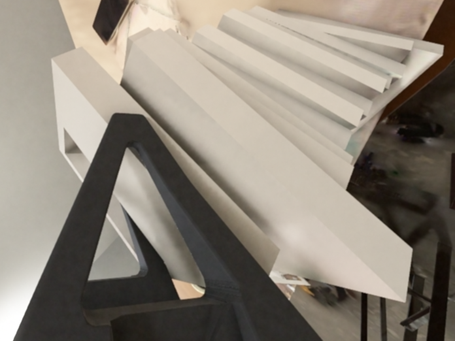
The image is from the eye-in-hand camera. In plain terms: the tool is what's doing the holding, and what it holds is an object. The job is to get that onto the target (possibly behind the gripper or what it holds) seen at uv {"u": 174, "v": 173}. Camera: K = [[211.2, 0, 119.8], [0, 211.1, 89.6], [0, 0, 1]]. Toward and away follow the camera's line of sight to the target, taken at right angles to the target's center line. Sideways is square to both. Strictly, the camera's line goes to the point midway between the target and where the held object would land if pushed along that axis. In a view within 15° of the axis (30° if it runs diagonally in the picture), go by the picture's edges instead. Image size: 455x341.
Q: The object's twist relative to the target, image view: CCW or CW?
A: CCW

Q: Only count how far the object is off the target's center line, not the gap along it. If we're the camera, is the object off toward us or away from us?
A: away from us

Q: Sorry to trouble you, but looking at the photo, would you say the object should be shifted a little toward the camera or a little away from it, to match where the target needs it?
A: toward

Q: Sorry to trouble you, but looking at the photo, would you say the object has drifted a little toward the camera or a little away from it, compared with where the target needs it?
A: away

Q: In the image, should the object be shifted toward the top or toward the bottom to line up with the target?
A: Toward the bottom

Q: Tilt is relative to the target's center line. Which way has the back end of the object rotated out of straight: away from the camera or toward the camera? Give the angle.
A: Toward the camera, 4°
